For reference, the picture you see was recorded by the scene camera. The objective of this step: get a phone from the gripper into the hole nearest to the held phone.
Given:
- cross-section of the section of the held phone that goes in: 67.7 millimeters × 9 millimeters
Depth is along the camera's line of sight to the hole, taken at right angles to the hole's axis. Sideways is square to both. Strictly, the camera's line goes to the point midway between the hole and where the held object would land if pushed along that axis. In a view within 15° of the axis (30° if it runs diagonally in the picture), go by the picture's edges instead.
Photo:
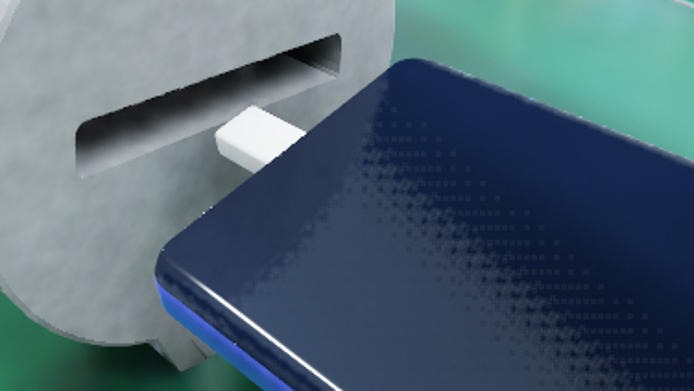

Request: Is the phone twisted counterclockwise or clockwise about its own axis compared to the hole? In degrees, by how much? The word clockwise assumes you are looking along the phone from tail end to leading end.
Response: 15° counterclockwise
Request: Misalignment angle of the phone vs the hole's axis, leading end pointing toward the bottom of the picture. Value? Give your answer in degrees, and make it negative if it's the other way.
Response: +1
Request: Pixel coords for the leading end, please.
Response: (234, 128)
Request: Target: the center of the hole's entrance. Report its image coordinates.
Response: (224, 97)
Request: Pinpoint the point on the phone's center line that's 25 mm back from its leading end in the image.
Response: (325, 177)
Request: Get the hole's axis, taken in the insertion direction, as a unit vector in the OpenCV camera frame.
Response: [-0.70, -0.27, 0.66]
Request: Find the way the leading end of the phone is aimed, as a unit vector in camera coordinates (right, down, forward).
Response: [-0.71, -0.26, 0.66]
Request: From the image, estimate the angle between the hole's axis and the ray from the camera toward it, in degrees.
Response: 48
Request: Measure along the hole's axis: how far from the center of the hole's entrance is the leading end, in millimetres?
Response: 4.8 mm
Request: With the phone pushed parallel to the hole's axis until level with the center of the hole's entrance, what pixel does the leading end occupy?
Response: (219, 119)
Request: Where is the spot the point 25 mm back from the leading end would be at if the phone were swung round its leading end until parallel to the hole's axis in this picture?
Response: (324, 178)
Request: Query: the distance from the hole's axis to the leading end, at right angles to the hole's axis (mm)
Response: 4.9
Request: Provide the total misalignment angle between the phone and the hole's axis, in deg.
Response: 1
